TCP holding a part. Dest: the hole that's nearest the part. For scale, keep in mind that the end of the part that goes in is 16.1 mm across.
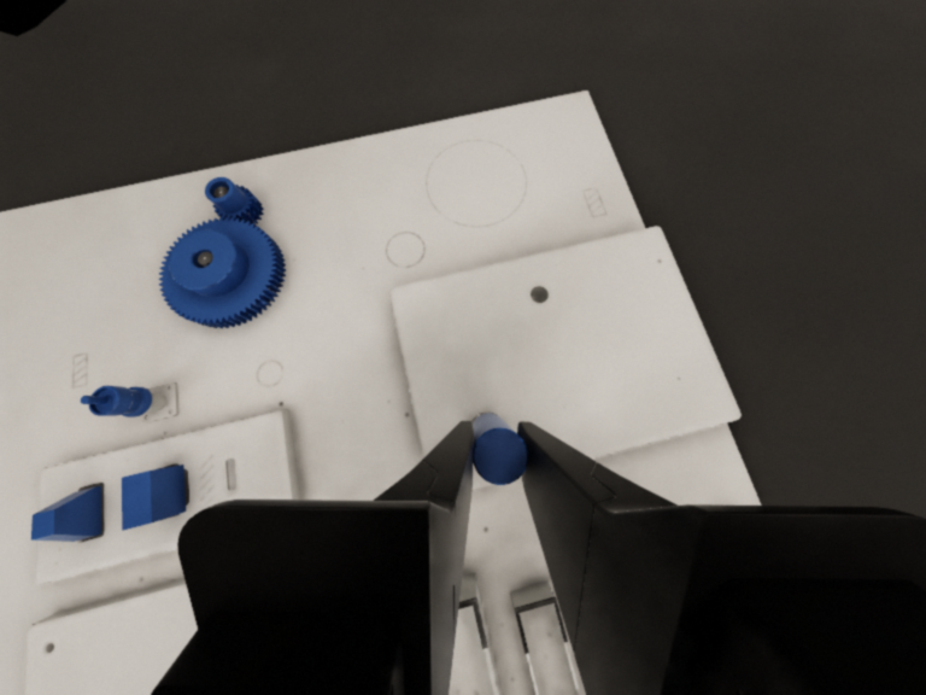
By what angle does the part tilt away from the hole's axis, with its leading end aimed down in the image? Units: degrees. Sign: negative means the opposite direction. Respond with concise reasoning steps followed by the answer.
Leading end at (488, 431)
50 mm back along its center line: (500, 455)
If it were straight, that would be at (501, 439)
The difference has a component of 16.6 px down in the image
At about 3.63 px/mm, that's 16.6 / 3.63 = 4.6 mm
Its tail end leans asin(4.6 / 50) = 5° that way, so its leading end points up in the image
Answer: -5
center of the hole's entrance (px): (487, 430)
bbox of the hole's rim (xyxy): [469, 411, 505, 448]
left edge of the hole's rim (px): (469, 430)
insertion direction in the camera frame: [0.01, 0.22, 0.98]
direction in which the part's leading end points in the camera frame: [0.02, 0.12, 0.99]

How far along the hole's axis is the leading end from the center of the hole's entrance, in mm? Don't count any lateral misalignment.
Unclear when looking along the axis: probably 2 to 19 mm. A side view would help.
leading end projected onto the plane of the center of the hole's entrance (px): (487, 430)
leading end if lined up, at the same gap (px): (488, 430)
